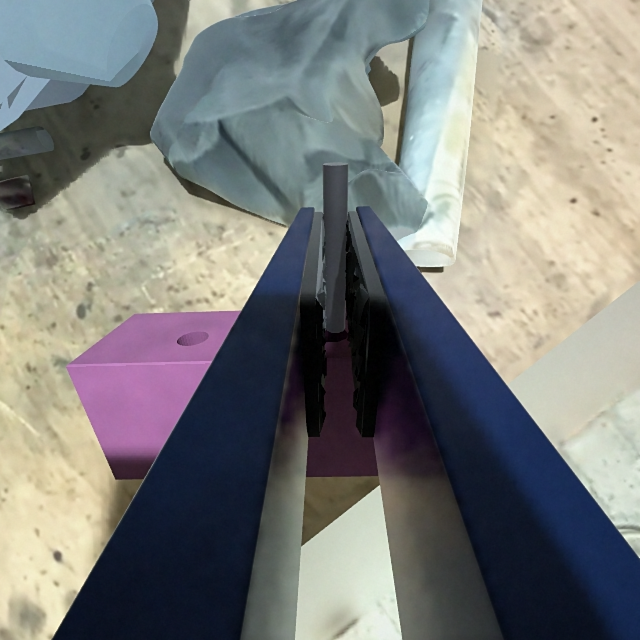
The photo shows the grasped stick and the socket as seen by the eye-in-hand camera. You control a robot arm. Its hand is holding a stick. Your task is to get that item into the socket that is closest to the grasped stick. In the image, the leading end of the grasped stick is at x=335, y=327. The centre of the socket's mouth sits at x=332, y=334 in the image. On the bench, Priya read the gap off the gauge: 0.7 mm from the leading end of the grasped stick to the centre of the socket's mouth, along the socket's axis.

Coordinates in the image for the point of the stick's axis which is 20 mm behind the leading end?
x=335, y=265
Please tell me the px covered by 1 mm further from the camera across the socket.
1.6
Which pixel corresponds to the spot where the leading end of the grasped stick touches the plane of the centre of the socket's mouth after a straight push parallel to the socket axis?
x=335, y=329
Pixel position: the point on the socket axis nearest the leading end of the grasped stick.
x=332, y=332
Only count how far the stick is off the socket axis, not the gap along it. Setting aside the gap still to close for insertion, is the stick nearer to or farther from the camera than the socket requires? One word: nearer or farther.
farther
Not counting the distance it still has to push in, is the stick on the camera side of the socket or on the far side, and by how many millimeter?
On the far side, 3.2 mm.
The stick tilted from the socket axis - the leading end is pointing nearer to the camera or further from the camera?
Further
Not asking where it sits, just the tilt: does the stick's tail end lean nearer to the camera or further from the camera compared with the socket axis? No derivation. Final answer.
Nearer
